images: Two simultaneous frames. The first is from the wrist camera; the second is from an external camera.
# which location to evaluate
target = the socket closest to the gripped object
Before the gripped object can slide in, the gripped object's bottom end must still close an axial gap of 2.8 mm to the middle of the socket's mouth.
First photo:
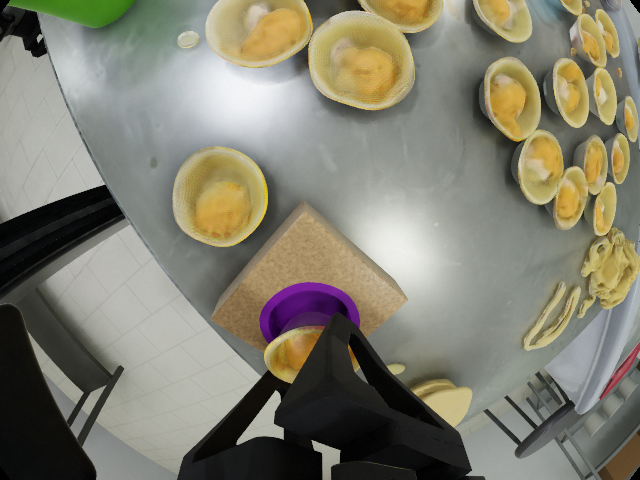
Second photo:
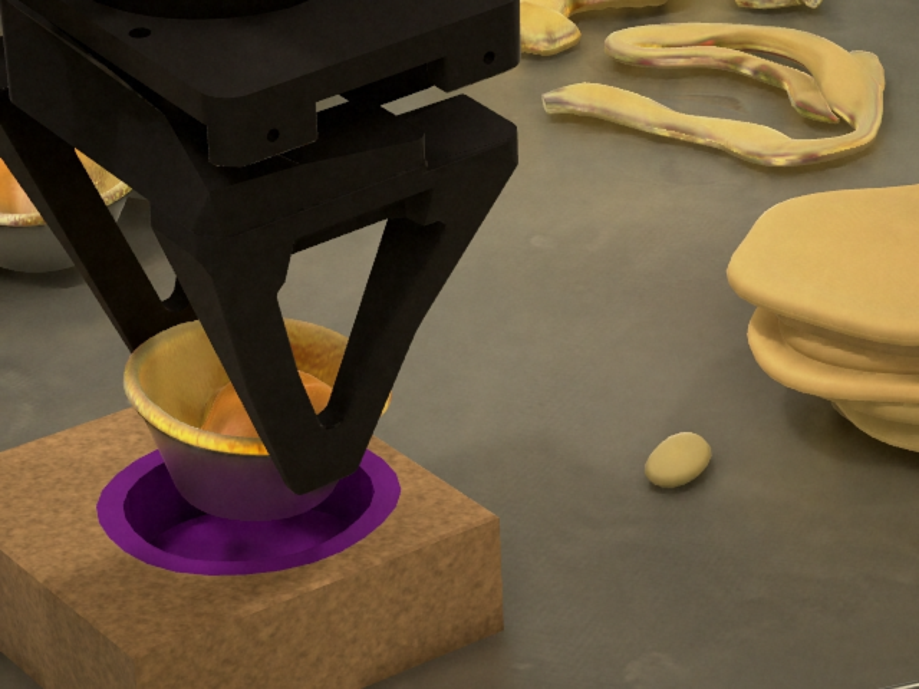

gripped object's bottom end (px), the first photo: x=311, y=330
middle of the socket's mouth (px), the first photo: x=310, y=326
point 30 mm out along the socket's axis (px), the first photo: x=313, y=362
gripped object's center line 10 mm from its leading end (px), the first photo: x=313, y=343
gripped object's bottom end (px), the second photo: x=254, y=485
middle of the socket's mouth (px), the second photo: x=249, y=499
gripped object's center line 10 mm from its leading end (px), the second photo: x=256, y=441
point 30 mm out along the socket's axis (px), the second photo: x=238, y=363
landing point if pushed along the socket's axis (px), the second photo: x=255, y=497
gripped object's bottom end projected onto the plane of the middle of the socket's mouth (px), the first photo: x=311, y=327

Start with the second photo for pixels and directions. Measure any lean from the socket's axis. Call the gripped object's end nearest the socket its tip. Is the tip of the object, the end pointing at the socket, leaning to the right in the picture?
No

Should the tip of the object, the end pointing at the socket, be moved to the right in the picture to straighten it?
Yes

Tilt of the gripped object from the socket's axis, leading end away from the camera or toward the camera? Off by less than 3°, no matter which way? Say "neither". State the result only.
neither

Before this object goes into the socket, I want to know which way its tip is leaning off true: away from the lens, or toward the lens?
Away from the lens

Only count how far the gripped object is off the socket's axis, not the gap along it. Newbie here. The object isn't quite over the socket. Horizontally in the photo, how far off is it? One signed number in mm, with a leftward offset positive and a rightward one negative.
-1.4 mm

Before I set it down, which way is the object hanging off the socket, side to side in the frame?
Right
